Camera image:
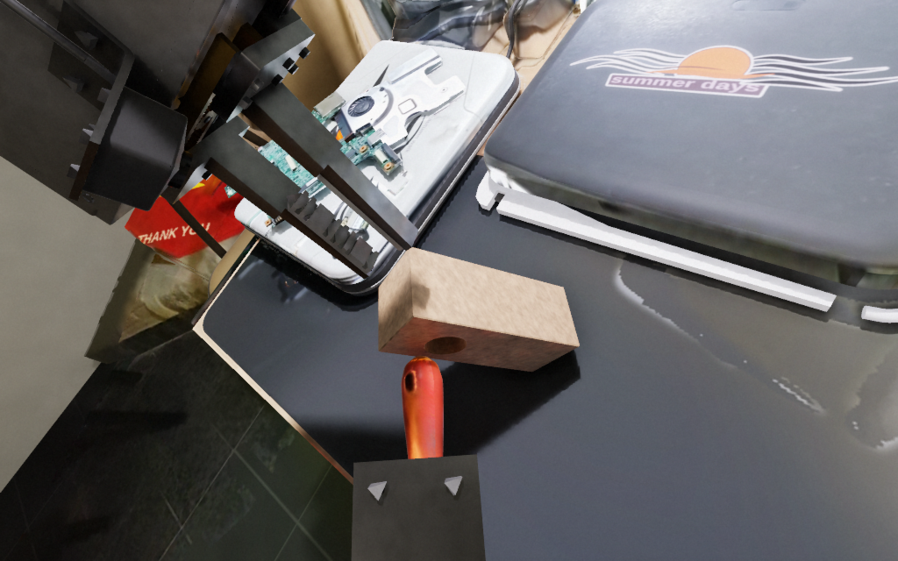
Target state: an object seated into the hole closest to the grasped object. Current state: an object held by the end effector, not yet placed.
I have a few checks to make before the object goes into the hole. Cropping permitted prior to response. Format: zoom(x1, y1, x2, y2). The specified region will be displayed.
zoom(330, 310, 510, 490)
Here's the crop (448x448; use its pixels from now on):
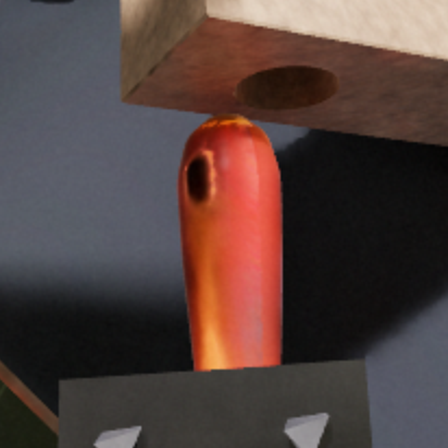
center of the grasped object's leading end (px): (225, 119)
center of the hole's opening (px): (287, 89)
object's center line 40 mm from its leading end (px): (236, 326)
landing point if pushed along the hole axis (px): (224, 96)
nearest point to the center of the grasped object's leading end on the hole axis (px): (289, 111)
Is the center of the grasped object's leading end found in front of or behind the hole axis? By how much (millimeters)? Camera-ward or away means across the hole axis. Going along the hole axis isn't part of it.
behind, 1 mm
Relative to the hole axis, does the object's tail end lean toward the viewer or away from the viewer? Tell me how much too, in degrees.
away, 6.1 degrees
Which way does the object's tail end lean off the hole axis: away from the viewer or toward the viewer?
away
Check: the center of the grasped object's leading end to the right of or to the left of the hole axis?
left
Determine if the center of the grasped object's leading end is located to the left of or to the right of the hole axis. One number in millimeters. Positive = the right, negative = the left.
-13
